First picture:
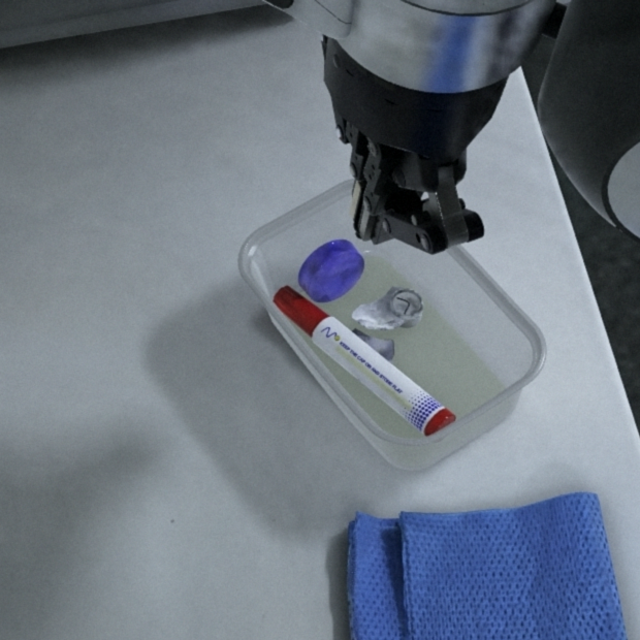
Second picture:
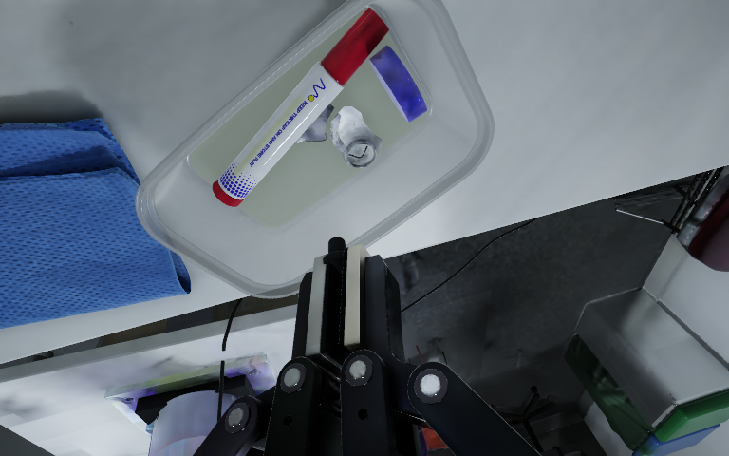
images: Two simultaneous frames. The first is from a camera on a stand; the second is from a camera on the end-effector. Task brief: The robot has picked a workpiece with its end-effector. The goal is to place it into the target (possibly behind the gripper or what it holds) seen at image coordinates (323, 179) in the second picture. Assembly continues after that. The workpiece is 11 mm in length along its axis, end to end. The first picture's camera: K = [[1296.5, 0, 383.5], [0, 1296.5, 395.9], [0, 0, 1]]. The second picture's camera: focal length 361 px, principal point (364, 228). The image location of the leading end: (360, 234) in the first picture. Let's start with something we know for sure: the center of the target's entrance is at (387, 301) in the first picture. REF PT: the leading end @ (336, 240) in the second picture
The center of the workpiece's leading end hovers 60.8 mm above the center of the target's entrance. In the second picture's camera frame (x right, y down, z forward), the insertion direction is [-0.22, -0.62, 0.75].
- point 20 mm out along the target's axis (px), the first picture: (386, 278)
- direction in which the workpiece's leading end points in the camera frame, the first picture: [-0.18, 0.42, 0.89]
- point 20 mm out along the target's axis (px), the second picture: (329, 202)
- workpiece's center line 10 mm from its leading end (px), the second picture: (337, 264)
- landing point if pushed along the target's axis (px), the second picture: (315, 160)
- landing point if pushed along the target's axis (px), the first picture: (366, 306)
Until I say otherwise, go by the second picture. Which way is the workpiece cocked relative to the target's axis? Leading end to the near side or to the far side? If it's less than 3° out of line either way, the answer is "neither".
near side
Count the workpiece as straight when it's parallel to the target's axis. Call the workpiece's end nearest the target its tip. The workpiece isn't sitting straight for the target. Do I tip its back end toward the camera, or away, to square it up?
Toward
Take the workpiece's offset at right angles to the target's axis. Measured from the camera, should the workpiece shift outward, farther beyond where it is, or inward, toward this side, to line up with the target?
Outward
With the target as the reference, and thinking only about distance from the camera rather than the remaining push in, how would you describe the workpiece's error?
Closer to the camera than the target
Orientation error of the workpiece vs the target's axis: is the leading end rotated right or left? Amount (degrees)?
9° right
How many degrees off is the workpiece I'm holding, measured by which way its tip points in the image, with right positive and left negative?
9°
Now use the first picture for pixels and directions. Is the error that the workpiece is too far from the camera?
No
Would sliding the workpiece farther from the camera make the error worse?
No
